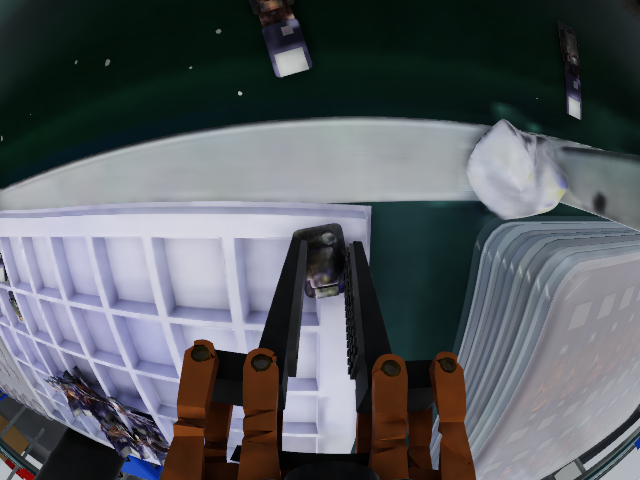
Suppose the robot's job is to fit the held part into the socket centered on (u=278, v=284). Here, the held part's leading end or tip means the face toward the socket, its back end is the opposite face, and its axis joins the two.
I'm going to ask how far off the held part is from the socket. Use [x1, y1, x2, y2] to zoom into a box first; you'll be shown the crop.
[150, 100, 430, 380]
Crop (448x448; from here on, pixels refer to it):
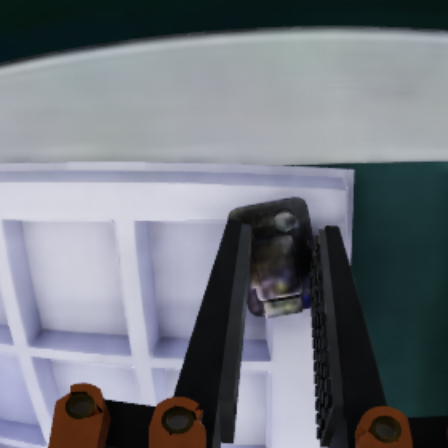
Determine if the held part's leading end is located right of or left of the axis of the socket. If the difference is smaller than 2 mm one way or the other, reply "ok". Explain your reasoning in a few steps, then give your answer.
Leading end at (276, 258), socket at (205, 295)
Gap along the axis ≈ 2.1 mm
Pushed straight in, it lands at (276, 256)
Its miss has a component of 65.5 px right
Scale that way ≈ 2.91 px/mm
Offset = 65.5 / 2.91 = 22.5 mm
=> right
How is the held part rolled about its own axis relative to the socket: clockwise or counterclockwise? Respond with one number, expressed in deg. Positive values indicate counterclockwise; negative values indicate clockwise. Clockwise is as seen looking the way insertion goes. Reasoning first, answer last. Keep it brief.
Across its leading end, its midline runs from (238, 265) to (315, 251)
Matched to the socket, that would run from (237, 258) to (316, 259)
So it's rolled about 12° counterclockwise
=> 12
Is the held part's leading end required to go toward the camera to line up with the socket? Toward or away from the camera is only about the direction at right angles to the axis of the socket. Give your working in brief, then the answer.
Leading end at (276, 258), socket at (205, 295)
Gap along the axis ≈ 2.1 mm
Pushed straight in, it lands at (276, 256)
Its miss has a component of 48.6 px toward the camera
Scale that way ≈ 2.64 px/mm
Offset = 48.6 / 2.64 = 18.4 mm
=> no
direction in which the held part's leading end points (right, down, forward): [0.00, -0.28, 0.96]
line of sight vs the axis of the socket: 28 degrees
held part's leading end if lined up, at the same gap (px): (204, 298)
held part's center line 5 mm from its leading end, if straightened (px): (277, 264)
